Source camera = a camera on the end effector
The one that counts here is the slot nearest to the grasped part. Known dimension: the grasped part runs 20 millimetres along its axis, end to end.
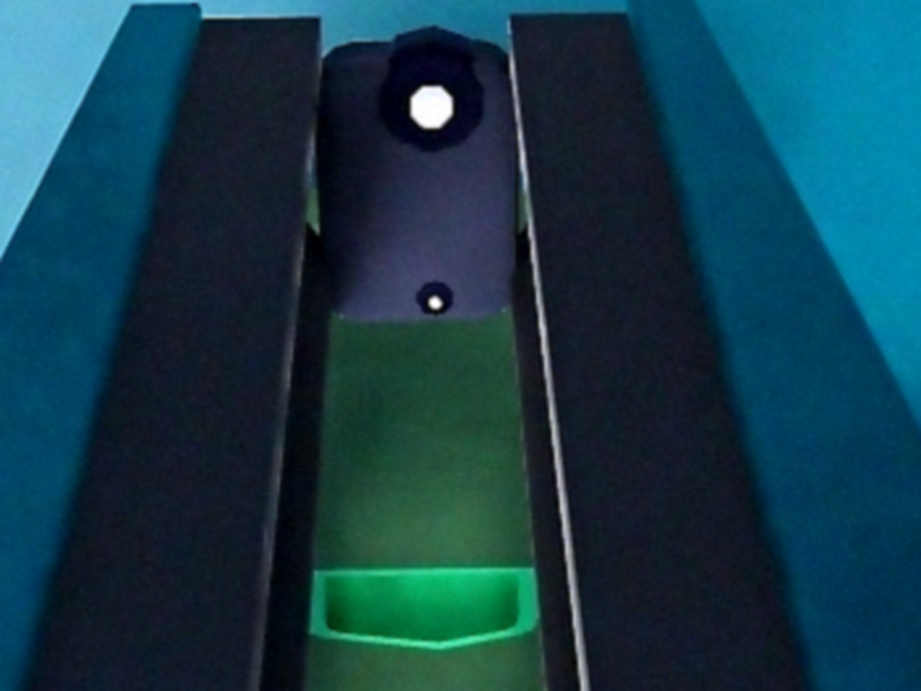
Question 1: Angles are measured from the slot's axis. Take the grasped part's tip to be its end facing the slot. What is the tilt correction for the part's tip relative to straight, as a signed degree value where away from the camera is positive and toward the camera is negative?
+13°
